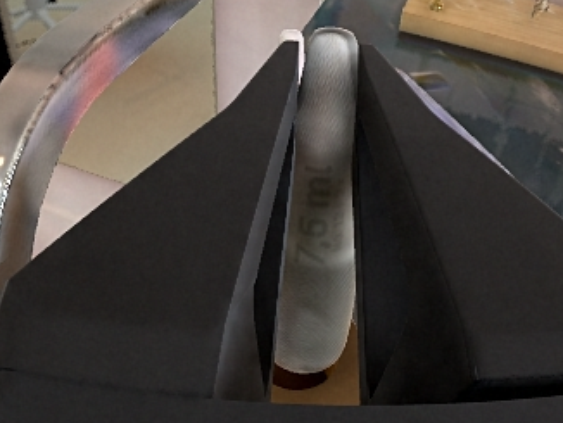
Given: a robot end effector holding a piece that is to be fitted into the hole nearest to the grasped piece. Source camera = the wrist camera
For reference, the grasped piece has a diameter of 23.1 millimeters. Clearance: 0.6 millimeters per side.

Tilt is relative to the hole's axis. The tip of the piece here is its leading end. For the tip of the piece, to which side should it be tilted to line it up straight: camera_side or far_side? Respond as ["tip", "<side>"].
["tip", "far_side"]
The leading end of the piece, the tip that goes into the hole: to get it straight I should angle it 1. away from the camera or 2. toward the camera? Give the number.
1
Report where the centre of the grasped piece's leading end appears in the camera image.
(303, 345)
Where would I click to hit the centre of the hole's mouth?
(295, 351)
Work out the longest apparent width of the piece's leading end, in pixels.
77 px
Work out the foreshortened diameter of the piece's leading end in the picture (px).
59 px
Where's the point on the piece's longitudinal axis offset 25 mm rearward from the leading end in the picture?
(309, 282)
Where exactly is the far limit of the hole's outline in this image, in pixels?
(299, 316)
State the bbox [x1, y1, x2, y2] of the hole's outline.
[252, 316, 338, 390]
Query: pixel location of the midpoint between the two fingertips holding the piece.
(327, 67)
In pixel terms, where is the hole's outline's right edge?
(339, 355)
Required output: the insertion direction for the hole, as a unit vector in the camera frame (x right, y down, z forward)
[-0.09, 0.77, 0.64]
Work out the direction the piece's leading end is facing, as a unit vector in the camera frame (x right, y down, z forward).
[-0.09, 0.85, 0.53]
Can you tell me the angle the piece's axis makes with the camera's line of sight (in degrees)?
38 degrees
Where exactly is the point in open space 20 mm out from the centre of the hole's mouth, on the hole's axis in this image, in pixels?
(298, 313)
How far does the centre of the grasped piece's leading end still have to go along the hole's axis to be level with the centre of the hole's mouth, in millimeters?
5 mm
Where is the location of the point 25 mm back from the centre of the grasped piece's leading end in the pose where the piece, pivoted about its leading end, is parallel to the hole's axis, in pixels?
(308, 293)
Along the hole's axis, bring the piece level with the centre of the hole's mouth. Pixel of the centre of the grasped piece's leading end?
(302, 354)
